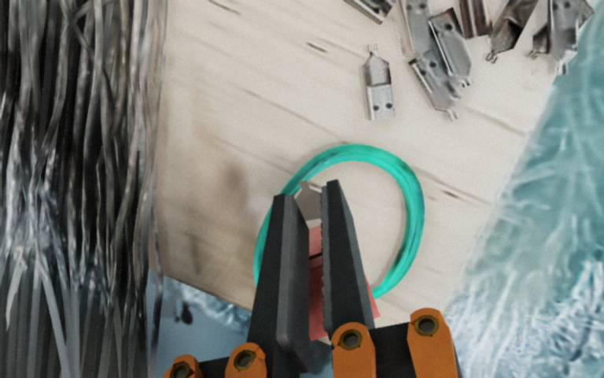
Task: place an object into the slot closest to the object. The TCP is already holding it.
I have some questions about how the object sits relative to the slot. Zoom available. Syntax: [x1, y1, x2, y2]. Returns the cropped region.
[260, 160, 390, 290]
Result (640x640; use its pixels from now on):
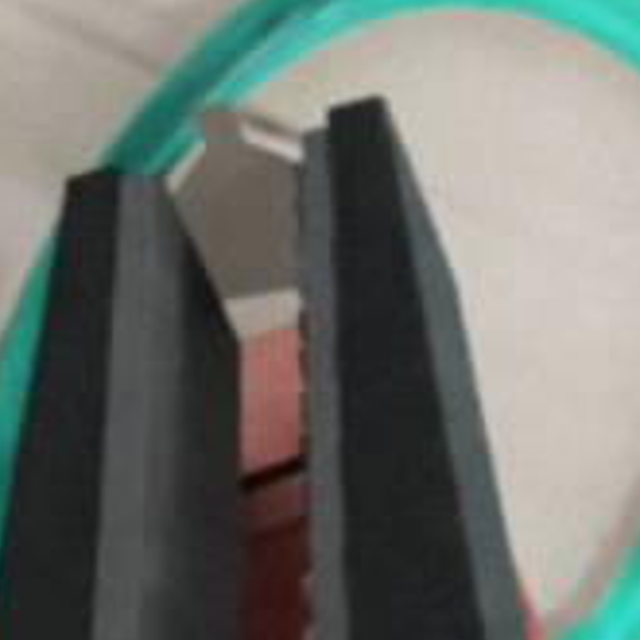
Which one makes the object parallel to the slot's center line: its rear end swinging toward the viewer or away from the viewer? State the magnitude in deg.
25° away
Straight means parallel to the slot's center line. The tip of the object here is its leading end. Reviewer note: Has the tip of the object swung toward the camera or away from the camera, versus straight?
The tip has swung 25° away from the camera.
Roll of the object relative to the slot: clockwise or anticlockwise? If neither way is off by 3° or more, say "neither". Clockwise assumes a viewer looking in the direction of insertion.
clockwise
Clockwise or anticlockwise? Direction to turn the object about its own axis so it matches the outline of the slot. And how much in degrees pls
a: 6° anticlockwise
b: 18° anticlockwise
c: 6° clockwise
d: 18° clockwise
b
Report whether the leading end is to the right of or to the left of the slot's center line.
right
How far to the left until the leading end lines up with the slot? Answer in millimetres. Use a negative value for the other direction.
2.3
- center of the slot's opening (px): (312, 459)
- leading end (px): (284, 303)
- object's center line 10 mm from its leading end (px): (244, 208)
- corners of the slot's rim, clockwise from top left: (236, 478), (386, 424), (391, 439), (238, 494)
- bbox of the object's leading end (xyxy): [209, 274, 360, 332]
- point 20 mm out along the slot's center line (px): (226, 230)
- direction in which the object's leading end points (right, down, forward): [0.33, 0.77, 0.55]
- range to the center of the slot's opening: 19.9 cm
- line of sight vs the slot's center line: 74°
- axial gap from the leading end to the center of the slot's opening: 13.2 mm
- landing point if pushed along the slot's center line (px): (341, 455)
